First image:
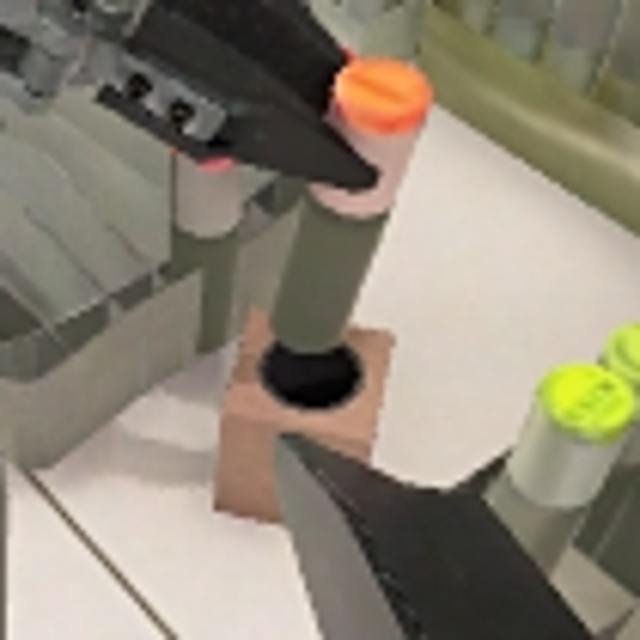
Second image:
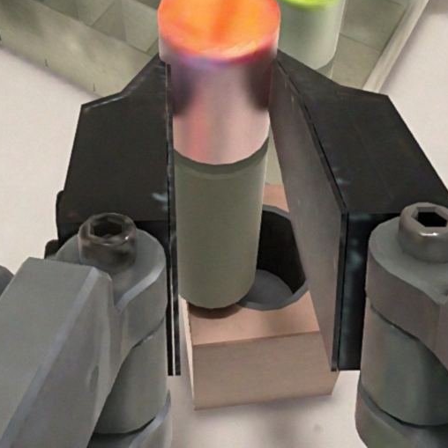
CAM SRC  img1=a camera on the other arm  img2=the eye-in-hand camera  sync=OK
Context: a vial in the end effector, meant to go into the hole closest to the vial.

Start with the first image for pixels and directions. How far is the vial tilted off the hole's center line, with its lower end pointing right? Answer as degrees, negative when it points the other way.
-6
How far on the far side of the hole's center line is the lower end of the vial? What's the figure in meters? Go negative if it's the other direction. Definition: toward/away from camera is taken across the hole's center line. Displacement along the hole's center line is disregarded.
0.0124
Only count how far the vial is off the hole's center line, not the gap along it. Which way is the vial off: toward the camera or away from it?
Away from the camera, 12.4 mm.
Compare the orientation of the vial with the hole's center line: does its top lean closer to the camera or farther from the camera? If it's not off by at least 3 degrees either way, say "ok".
ok
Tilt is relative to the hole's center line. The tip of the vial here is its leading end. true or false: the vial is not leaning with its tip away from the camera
false
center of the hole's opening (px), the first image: [311, 371]
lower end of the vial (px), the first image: [305, 326]
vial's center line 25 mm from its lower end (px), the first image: [327, 262]
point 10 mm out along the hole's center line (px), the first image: [315, 346]
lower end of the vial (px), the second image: [210, 271]
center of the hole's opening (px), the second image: [260, 254]
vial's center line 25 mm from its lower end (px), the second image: [212, 206]
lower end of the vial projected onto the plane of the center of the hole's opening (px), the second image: [210, 276]
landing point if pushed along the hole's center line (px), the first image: [304, 333]
